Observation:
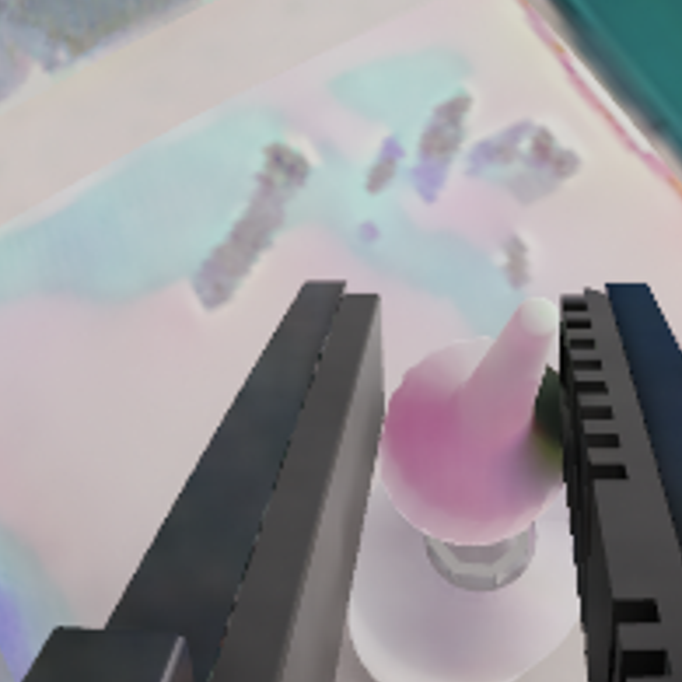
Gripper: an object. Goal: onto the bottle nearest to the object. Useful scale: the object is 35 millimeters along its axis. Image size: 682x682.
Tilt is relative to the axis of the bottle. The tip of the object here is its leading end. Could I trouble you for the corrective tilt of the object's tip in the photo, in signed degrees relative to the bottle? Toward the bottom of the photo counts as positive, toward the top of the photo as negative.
+2°
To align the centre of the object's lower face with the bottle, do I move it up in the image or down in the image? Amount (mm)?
Up, 2.4 mm
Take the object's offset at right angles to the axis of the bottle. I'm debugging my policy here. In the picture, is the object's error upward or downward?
Downward
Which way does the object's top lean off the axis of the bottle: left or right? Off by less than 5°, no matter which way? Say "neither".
Right
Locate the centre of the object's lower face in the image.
(467, 457)
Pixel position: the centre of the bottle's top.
(478, 527)
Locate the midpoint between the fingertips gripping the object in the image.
(475, 354)
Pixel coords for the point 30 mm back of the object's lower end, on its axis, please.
(519, 340)
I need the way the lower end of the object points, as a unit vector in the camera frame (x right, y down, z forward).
[-0.17, 0.36, 0.92]
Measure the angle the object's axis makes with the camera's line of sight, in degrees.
16°
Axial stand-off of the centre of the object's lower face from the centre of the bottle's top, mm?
Hard to tell when looking along the axis: probably 26 to 41 mm. A look from the side would settle it.
